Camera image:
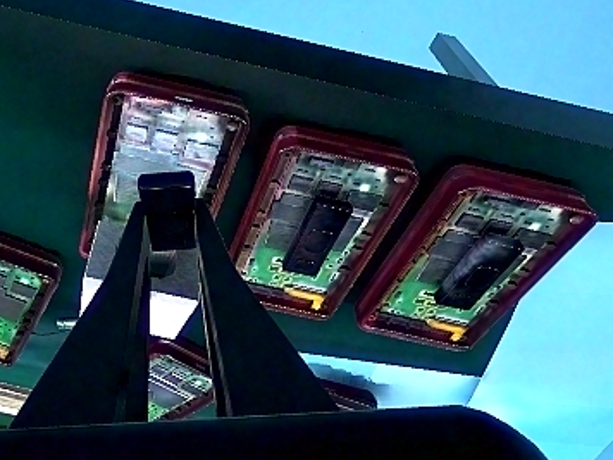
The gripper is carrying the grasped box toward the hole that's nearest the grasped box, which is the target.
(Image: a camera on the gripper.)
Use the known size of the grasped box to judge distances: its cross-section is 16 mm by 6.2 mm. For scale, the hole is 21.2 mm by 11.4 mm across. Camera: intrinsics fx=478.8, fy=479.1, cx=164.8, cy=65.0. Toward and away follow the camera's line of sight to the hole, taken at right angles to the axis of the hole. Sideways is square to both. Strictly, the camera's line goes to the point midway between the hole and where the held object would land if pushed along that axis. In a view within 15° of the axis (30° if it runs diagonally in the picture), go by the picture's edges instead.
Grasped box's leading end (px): (173, 244)
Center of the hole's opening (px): (145, 257)
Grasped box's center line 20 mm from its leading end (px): (170, 219)
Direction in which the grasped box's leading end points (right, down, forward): [0.06, 0.67, 0.74]
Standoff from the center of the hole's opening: 0.2 cm
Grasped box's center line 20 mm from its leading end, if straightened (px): (184, 219)
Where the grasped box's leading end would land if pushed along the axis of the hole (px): (172, 246)
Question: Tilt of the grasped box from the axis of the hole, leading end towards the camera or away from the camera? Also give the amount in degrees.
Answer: 5° away
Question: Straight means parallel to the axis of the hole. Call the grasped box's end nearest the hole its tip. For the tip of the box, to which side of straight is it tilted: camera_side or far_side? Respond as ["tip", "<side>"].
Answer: ["tip", "far_side"]
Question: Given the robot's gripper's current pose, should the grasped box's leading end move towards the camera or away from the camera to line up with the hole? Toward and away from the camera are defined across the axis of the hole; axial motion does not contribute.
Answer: Towards
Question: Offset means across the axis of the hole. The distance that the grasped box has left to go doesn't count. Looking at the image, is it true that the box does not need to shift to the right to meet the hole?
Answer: Yes
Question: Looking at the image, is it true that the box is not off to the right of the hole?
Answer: No
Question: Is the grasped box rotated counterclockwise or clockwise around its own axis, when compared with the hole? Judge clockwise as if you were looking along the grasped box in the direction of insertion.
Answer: Counterclockwise
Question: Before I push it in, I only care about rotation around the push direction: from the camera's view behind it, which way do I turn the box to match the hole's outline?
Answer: Clockwise
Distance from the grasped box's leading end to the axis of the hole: 1.1 cm
